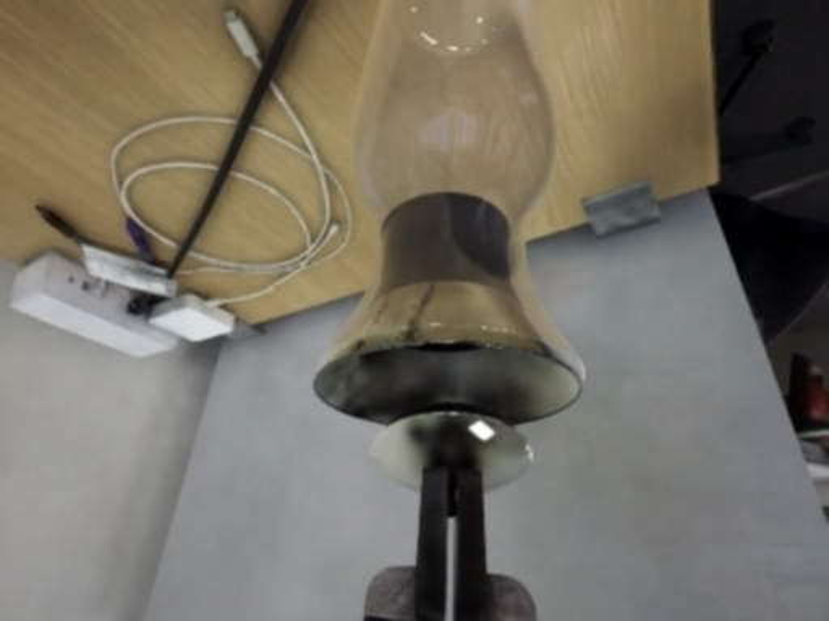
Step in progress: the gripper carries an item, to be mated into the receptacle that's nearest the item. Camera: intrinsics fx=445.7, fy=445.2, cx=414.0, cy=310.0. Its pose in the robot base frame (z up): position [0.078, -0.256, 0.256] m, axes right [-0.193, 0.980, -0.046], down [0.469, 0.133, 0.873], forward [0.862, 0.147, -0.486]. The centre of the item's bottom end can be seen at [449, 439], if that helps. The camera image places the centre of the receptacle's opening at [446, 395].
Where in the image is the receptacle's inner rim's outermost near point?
[446, 342]

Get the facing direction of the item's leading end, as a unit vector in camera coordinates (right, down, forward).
[0.05, -0.67, 0.74]

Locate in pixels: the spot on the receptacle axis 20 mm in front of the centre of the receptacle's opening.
[446, 462]

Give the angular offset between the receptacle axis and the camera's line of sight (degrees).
72 deg

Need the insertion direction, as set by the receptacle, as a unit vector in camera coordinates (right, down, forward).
[0.05, -0.87, 0.49]

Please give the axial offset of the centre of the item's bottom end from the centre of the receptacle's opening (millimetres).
10 mm

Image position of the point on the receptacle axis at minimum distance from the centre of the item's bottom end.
[446, 428]

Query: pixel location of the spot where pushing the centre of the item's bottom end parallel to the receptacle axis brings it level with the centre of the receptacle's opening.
[450, 408]

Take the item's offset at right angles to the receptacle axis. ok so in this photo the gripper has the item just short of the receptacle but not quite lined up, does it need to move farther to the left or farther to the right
farther to the left

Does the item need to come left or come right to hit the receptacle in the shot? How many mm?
Left, 1 mm

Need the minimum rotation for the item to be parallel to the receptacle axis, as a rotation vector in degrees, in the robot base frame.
[-4, 18, 0]

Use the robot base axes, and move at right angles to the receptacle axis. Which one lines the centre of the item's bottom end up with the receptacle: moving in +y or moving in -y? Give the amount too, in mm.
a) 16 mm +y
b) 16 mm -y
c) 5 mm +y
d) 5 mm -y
d

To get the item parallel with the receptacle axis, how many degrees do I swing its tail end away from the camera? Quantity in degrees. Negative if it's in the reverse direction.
19

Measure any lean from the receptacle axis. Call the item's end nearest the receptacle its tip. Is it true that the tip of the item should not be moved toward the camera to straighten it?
No

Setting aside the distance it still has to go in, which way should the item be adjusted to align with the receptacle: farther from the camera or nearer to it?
Nearer

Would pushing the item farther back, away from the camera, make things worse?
Yes

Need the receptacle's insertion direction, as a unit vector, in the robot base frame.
[0.00, 0.00, -1.00]
